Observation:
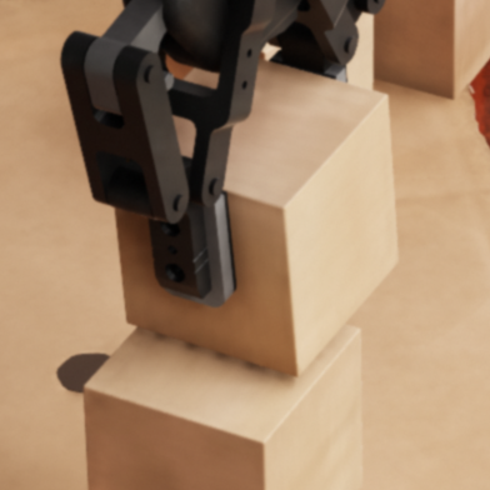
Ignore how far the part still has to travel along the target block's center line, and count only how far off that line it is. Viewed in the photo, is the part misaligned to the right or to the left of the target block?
Right
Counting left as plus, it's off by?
-12.1 mm
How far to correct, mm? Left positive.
12.1 mm
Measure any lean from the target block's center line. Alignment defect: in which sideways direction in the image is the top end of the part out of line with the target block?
Left
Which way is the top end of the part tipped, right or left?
It's tipped left.
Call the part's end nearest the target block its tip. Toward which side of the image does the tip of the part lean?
Right
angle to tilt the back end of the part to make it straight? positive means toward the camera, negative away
-1.8°
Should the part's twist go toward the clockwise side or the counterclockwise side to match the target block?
counterclockwise
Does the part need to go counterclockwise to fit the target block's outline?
Yes
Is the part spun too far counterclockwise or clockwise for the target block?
Clockwise
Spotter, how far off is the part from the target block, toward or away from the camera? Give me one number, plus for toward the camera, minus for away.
-25.3 mm
